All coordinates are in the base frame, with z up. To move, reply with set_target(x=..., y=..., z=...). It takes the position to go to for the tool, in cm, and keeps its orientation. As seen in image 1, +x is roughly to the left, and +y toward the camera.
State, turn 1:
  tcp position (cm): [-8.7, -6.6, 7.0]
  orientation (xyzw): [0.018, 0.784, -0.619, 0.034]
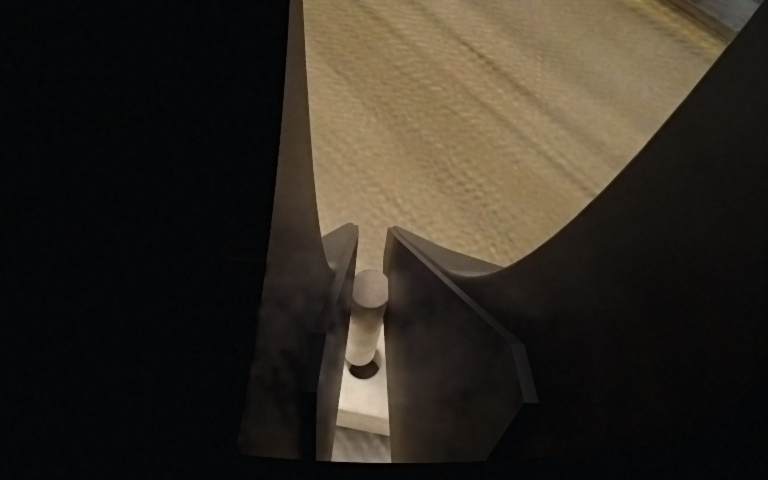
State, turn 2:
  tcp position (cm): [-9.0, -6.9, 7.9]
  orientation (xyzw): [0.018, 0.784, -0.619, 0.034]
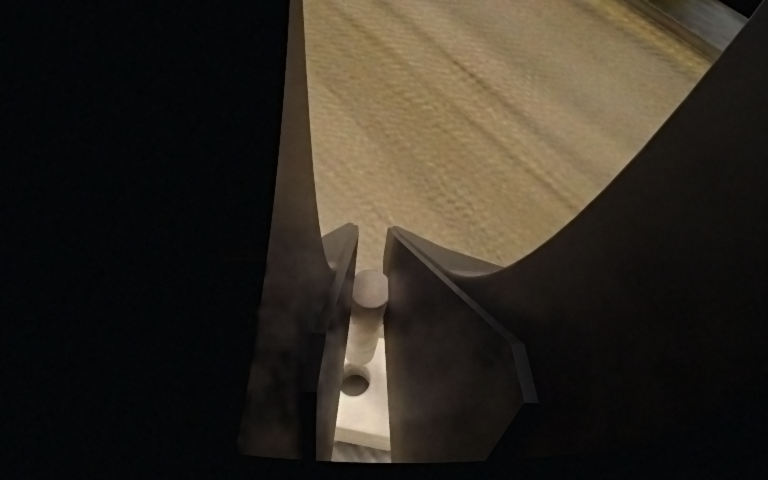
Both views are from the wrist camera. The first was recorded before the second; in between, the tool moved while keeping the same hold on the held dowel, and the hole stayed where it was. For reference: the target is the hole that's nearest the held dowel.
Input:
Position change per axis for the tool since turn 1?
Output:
[-0.3, -0.3, 0.9]
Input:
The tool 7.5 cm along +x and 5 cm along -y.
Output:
set_target(x=-1.5, y=-11.9, z=7.9)
